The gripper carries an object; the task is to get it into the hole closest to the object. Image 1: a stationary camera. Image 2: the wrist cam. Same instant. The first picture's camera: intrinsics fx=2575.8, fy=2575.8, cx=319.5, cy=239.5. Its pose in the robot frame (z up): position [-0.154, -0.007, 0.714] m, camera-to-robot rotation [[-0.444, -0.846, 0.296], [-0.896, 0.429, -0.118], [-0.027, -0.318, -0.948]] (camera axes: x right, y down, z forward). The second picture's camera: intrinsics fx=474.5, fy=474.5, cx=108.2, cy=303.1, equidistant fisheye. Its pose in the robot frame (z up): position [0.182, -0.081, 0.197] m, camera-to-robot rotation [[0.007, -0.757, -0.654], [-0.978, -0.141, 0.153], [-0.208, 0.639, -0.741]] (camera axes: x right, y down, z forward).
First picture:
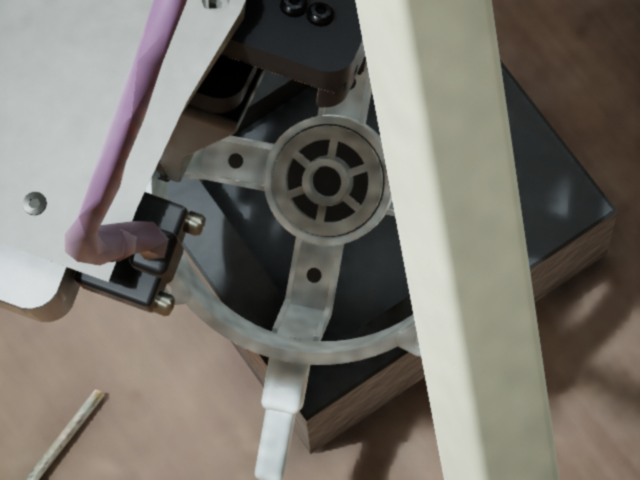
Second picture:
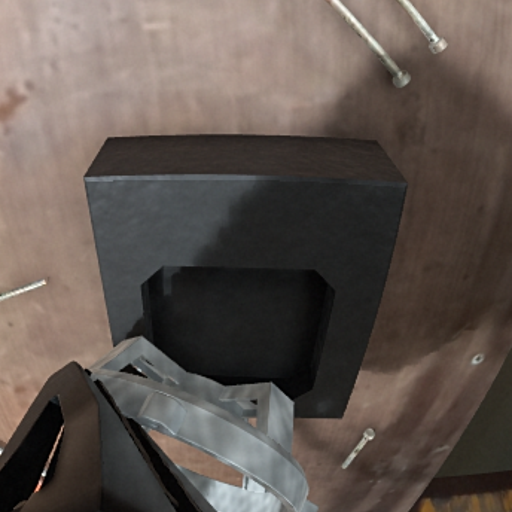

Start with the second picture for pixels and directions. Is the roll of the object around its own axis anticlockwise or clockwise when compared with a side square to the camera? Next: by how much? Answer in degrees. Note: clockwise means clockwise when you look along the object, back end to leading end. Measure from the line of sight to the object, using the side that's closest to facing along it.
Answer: 11 degrees anticlockwise

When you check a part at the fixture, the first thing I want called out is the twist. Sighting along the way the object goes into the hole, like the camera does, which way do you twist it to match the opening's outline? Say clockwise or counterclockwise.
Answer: counterclockwise

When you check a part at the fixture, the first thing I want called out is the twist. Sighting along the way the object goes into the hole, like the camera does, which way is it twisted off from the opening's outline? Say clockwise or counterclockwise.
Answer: clockwise

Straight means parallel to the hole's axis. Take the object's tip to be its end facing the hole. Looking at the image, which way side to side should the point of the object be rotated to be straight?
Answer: Left

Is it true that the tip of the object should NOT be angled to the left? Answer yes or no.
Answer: no

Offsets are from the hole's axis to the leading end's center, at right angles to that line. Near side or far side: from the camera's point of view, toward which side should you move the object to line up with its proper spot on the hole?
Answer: Near side

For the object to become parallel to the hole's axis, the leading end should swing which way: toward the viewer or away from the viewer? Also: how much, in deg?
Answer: 16 degrees away

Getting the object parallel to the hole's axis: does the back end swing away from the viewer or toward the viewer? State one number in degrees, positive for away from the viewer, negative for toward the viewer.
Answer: -16

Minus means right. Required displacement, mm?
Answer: -9.3 mm

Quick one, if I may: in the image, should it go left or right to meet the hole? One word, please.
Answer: right

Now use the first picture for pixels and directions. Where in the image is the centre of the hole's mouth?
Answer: [356, 181]

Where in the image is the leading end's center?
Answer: [332, 178]

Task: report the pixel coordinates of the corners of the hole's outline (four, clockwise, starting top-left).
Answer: [179, 152], [387, 17], [535, 210], [323, 352]

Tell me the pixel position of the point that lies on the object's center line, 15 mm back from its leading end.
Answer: [323, 182]

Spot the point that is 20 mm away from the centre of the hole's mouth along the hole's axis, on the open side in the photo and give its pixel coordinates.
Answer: [355, 155]

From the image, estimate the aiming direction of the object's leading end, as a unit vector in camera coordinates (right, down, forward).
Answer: [0.15, -0.10, 0.98]

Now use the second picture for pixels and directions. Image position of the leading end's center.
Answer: [206, 397]

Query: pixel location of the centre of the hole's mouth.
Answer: [235, 342]

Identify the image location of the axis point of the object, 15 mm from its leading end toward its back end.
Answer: [188, 435]

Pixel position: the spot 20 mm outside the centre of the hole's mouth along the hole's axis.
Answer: [234, 382]

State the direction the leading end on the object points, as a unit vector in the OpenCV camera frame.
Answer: [0.48, -0.77, 0.43]

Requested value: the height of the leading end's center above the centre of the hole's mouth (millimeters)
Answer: 24.6

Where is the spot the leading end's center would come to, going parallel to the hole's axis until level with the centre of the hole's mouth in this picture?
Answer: [210, 347]

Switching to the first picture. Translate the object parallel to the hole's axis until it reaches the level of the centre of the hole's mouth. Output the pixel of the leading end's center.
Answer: [334, 210]

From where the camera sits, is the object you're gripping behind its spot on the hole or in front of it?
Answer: In front

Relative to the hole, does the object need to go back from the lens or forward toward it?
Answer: Back from the lens, 7.8 mm.

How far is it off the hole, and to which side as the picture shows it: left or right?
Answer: 6.2 mm to the left

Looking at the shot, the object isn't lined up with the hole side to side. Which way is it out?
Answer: Left
